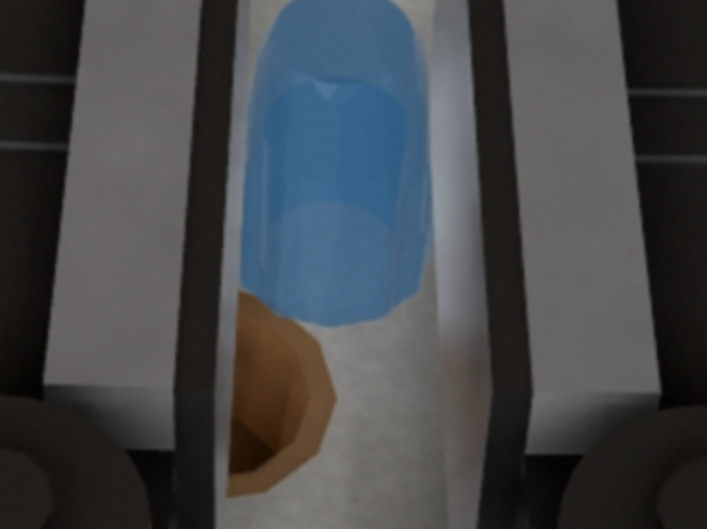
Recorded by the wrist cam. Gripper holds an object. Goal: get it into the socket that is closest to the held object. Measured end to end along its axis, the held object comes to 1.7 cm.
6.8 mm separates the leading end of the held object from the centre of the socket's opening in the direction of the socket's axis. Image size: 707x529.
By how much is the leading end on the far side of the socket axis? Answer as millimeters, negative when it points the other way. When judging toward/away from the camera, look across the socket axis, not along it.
5.6

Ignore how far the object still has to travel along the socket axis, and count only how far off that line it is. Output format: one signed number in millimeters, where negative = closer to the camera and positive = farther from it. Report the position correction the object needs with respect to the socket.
-5.6

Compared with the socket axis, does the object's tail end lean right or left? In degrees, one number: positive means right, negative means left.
-4.8

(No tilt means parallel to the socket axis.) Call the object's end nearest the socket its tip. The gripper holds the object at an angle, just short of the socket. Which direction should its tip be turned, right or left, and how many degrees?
Left, 4.8 degrees

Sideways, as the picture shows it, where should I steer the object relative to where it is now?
Further left

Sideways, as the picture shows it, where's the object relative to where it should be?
Too far right

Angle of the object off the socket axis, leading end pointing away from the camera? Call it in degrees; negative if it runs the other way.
-1.7

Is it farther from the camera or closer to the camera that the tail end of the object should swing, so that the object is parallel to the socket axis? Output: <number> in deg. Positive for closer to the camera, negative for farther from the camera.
1.7
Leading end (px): (330, 253)
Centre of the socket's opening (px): (200, 388)
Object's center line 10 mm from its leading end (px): (337, 129)
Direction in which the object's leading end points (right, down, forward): [-0.07, 0.66, 0.75]
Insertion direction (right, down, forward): [-0.15, 0.63, 0.77]
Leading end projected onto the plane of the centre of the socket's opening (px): (316, 327)
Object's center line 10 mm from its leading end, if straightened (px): (352, 136)
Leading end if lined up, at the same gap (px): (210, 315)
